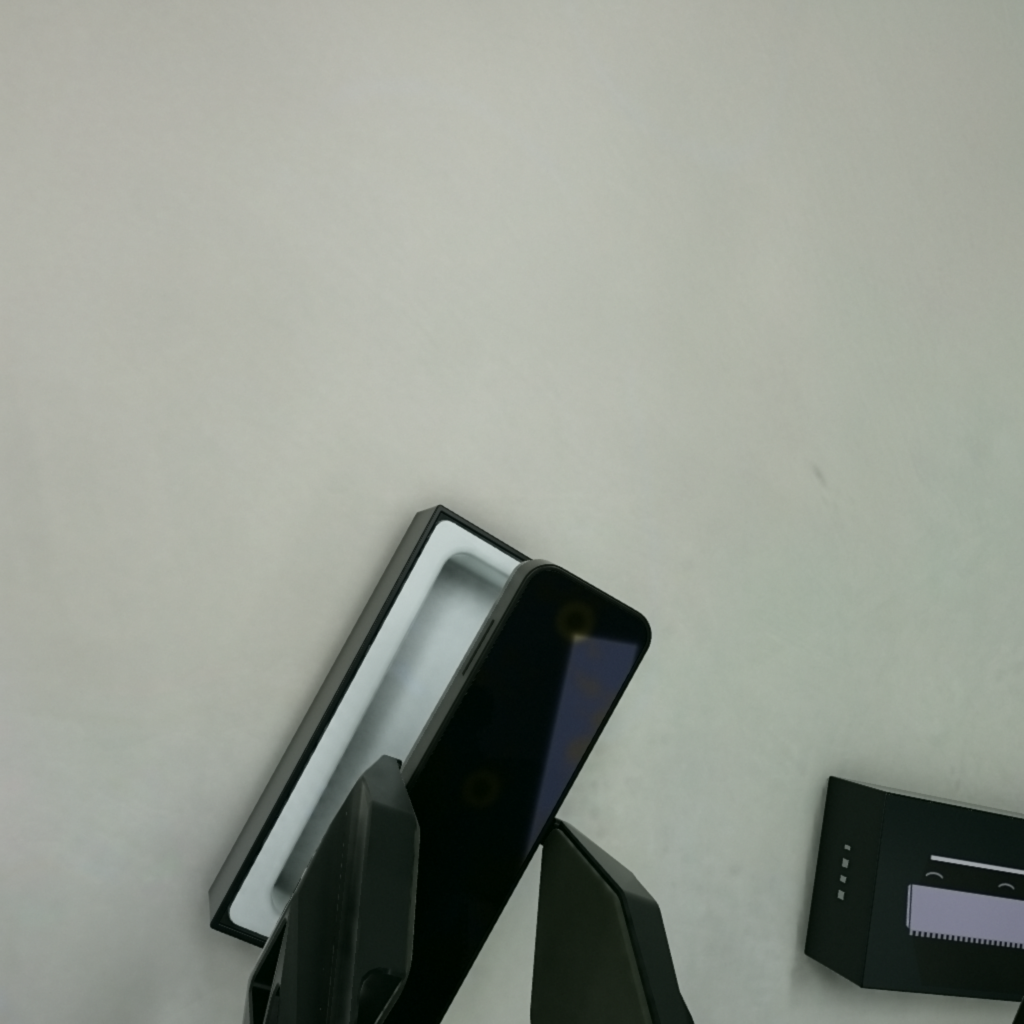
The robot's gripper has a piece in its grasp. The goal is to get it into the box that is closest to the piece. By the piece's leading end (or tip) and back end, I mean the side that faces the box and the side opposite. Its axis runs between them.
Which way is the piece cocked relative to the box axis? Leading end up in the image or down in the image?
up
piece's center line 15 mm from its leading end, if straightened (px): (492, 792)
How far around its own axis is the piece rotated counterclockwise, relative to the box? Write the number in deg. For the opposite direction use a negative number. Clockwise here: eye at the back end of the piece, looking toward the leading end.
+1
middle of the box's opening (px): (419, 743)
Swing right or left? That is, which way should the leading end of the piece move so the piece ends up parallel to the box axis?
left
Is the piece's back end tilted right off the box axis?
no
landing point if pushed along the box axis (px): (420, 743)
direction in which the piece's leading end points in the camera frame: [-0.21, -0.06, 0.98]
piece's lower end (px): (465, 774)
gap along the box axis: 33.9 mm
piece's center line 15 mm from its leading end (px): (479, 806)
